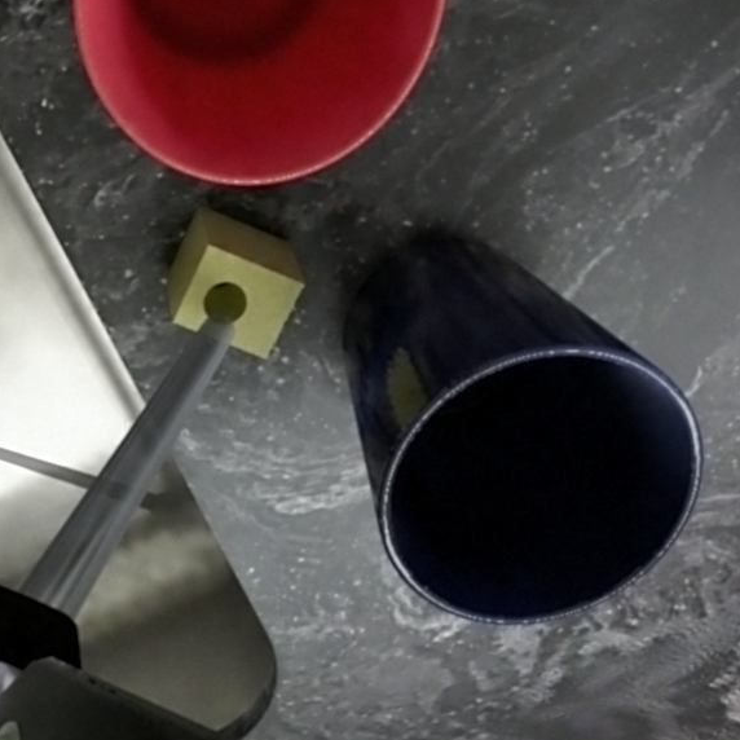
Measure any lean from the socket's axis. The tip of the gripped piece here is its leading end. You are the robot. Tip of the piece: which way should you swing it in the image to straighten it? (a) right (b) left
b
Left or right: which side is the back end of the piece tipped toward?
Left
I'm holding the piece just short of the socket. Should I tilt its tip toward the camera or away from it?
Toward the camera.
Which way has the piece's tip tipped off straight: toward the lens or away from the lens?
Away from the lens, by 11°.
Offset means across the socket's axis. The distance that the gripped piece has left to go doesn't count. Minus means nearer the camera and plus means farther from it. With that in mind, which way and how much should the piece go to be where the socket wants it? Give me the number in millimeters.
-3.2 mm
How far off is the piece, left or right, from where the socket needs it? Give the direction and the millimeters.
3.5 mm left
